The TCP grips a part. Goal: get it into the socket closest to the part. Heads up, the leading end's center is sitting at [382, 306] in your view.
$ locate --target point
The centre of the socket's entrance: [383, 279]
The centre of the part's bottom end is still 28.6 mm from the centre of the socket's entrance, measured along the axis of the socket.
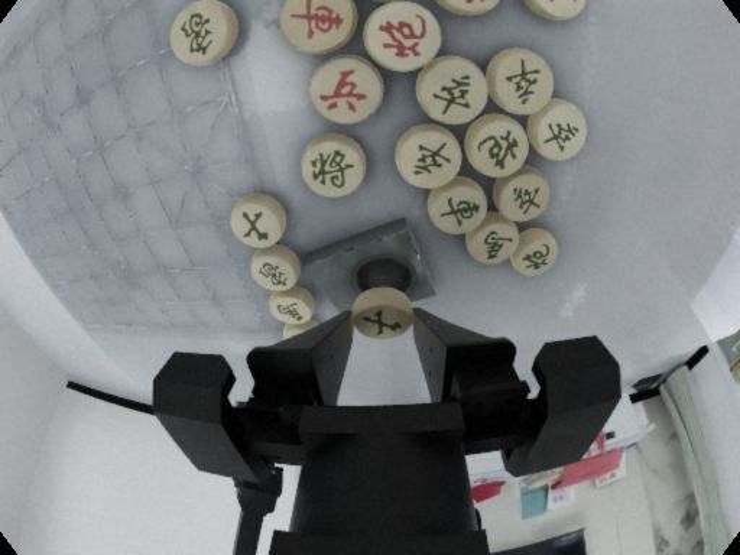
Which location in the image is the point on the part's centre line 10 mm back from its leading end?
[382, 318]
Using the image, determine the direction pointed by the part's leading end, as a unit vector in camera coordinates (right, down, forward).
[0.02, -0.70, 0.72]
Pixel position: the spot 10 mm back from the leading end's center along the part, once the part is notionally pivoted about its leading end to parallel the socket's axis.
[382, 318]
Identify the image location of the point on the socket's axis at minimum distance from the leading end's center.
[384, 311]
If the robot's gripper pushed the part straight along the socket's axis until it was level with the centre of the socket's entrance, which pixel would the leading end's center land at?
[382, 274]
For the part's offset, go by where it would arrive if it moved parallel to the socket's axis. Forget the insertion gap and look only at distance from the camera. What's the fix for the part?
Move it away from the camera.
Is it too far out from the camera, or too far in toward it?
Too far in toward the camera, 5.2 mm.
